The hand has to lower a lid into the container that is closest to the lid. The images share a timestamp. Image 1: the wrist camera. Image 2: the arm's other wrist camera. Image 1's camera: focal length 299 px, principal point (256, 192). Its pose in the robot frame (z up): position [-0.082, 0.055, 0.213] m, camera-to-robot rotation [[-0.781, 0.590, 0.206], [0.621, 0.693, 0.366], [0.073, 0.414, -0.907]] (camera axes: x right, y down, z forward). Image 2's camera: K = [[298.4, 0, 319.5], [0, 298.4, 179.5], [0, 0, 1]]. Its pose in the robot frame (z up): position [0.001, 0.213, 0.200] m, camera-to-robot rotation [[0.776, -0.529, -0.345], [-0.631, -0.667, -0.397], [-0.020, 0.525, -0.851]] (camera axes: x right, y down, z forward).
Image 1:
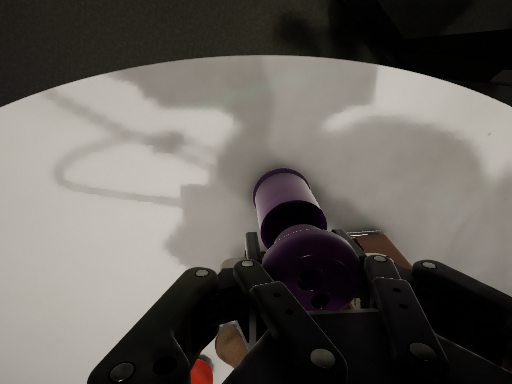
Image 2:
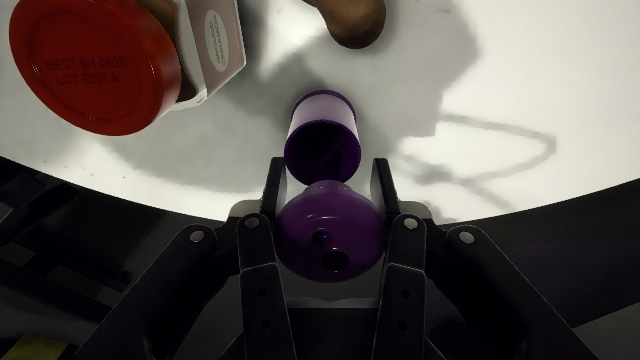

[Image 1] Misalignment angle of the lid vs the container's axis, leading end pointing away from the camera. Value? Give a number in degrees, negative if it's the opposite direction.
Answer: 1

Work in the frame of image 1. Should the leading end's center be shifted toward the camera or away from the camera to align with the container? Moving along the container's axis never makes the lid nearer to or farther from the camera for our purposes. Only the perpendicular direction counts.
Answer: Away
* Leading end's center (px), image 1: (300, 248)
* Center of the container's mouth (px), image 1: (294, 230)
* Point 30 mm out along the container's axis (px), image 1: (304, 259)
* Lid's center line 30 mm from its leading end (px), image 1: (314, 289)
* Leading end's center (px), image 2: (328, 206)
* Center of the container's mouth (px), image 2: (322, 156)
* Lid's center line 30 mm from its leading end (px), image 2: (330, 252)
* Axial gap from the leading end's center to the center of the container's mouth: 32.7 mm
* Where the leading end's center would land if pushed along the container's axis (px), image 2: (328, 171)
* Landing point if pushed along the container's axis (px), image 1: (289, 217)

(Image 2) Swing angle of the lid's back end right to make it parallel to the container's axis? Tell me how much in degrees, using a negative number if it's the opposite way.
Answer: -1
